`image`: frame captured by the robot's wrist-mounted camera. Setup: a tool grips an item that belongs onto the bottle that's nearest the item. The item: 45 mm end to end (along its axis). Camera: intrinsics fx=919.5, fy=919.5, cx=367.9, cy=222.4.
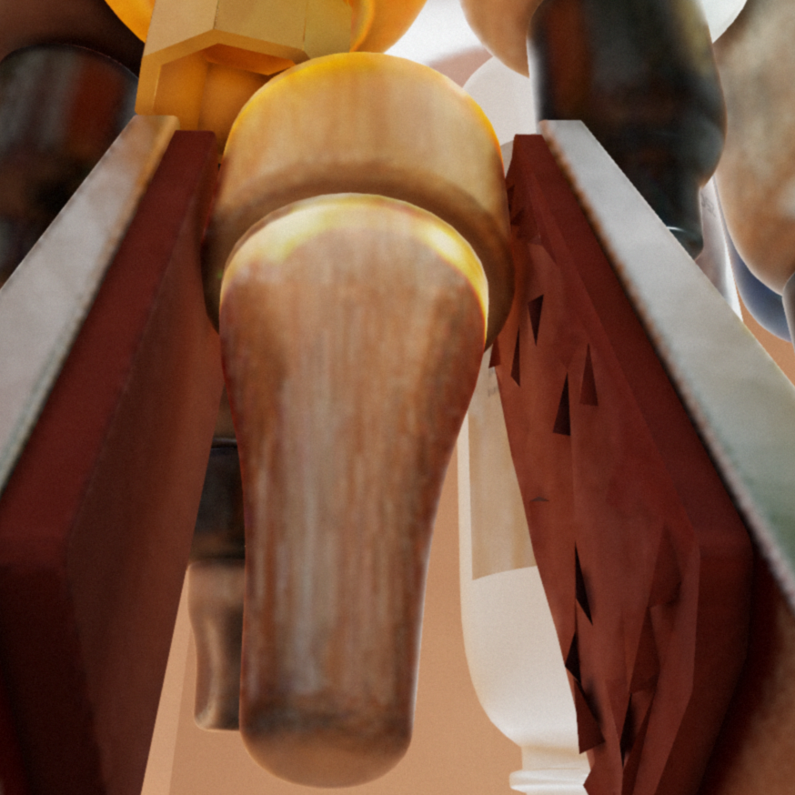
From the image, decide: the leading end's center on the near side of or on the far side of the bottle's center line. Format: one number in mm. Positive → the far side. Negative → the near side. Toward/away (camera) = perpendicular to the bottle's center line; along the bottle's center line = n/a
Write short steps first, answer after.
Leading end at (363, 174), bottle at (238, 106)
Gap along the axis ≈ 4.9 mm
Pushed straight on, it lands at (365, 128)
Its miss has a component of 8.1 px to the far side
Scale that way ≈ 7.6 px/mm
Offset = 8.1 / 7.6 = 1.1 mm
So: 1.1

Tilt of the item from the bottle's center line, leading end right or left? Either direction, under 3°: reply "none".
none

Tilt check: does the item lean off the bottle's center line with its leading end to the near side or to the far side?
Far side

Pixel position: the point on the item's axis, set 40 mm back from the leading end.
(332, 653)

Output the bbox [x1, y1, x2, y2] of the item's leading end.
[225, 50, 502, 278]

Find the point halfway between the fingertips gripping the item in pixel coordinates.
(357, 250)

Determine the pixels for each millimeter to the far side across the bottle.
7.8

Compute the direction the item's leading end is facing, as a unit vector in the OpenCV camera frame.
[0.03, -0.61, 0.79]

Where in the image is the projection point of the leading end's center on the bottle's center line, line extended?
(231, 154)

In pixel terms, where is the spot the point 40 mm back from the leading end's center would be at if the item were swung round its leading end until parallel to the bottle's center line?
(338, 728)
